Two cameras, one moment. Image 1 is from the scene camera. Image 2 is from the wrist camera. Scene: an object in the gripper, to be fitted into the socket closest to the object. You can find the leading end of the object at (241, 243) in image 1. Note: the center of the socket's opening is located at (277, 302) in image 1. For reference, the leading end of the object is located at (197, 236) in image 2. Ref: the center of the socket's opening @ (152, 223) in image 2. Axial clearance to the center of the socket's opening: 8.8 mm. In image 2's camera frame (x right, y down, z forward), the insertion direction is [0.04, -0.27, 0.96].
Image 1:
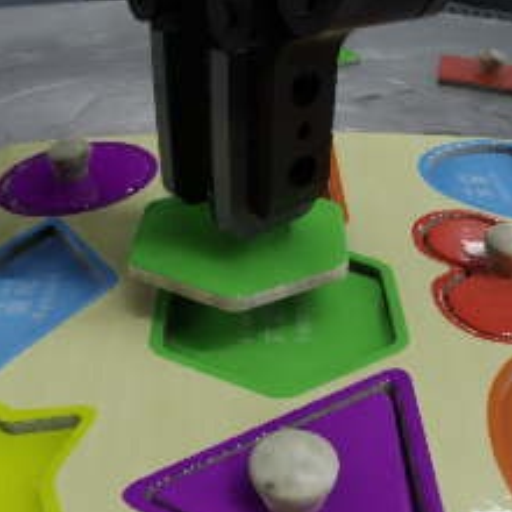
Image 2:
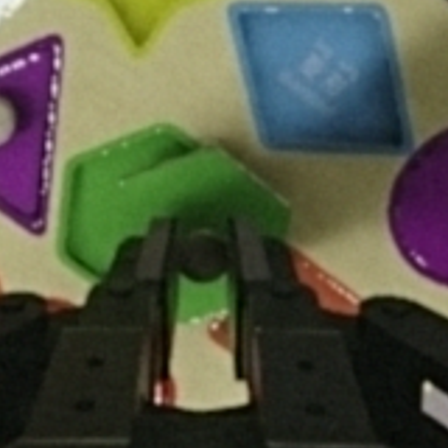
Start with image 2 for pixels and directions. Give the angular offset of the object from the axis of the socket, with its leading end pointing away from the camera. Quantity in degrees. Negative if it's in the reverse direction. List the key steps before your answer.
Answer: If it were straight, the object would be seen about 23° from end-on
It's seen about 24° from end-on
Its tail end leans 24 - 23 = 1° away from the camera, so its leading end points toward the camera
=> -1
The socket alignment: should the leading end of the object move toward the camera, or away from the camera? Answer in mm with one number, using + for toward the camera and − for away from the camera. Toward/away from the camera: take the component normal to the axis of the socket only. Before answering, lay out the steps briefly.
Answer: Image 2: leading end at (197, 236), socket at (152, 223)
Image 1: leading end at (241, 243), socket at (277, 302)
Let g be the gap along the axis, d the offset away from image 2's camera, and s the offset to the right in image 2
s ≈ 12.3 mm
In image 2 it looks 1.0 mm out along the axis: 0.38 g + 0.92 d - 0.08 s = 1.0
In image 1 it looks 12.7 mm out along the axis: 0.81 g + 0.32 d + 0.49 s = 12.7
Solving: g = 8.8 mm, d = -1.5 mm
=> -1.5
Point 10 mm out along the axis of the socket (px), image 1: (277, 262)
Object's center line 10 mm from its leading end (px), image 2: (196, 252)
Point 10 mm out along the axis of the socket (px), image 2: (149, 237)
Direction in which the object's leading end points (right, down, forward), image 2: [0.04, -0.29, 0.96]
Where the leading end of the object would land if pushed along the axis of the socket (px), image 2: (197, 223)
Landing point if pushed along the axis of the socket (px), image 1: (242, 277)
